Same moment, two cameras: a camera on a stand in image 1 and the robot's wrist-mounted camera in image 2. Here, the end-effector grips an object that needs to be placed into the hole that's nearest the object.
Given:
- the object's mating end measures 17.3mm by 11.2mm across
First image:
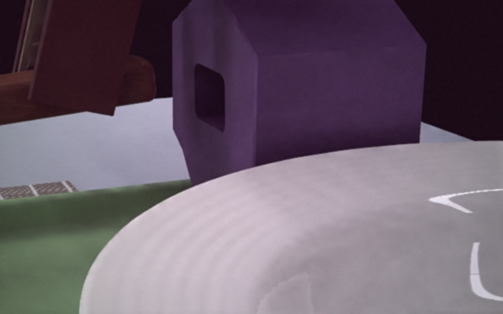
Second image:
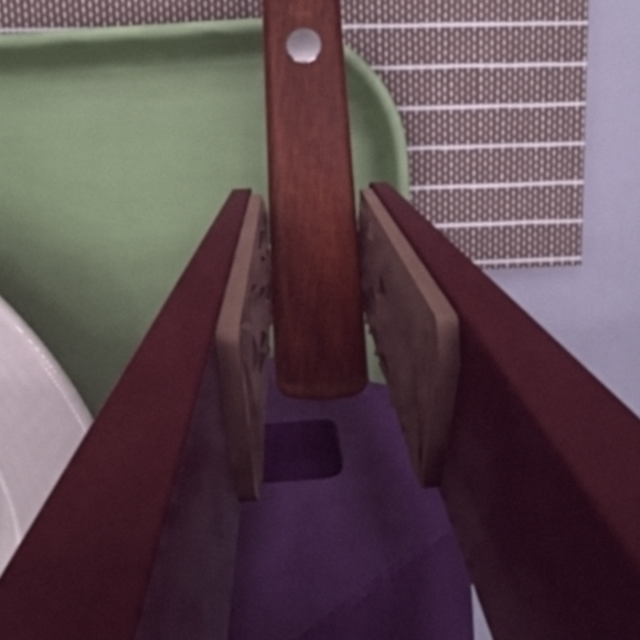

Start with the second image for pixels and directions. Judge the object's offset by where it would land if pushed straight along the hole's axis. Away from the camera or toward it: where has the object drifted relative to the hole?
Toward it
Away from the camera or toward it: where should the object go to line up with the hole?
Away from it
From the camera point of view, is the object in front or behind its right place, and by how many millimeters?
In front, 6 mm
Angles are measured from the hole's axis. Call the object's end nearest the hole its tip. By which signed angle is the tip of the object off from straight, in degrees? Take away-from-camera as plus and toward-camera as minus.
-5°
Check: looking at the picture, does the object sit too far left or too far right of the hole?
Too far right
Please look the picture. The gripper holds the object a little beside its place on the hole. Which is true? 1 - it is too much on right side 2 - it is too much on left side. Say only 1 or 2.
1
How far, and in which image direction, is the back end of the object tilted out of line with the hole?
2° to the right
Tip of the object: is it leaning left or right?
Left.
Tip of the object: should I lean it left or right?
Right.
